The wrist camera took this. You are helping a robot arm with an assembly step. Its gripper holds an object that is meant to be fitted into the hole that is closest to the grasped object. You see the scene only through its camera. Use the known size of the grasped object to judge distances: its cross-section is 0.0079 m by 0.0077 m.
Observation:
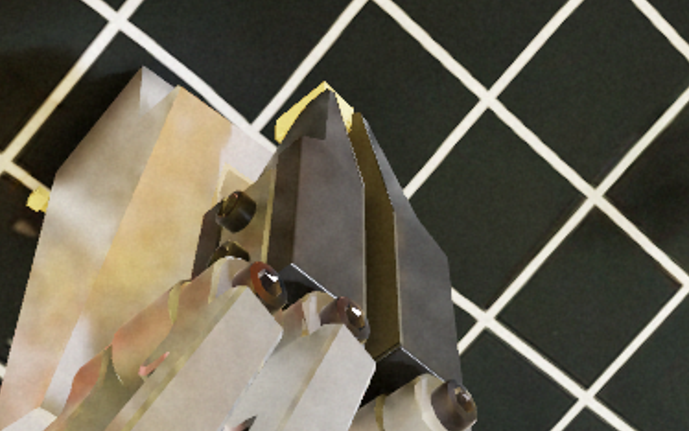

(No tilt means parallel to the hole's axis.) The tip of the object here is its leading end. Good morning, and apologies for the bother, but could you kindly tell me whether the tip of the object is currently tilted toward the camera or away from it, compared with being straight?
Toward
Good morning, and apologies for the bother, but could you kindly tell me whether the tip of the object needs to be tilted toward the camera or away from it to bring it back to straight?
Away
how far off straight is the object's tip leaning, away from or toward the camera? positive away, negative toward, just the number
-18°
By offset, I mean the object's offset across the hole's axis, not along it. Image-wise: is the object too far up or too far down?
Too far up
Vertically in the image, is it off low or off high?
High
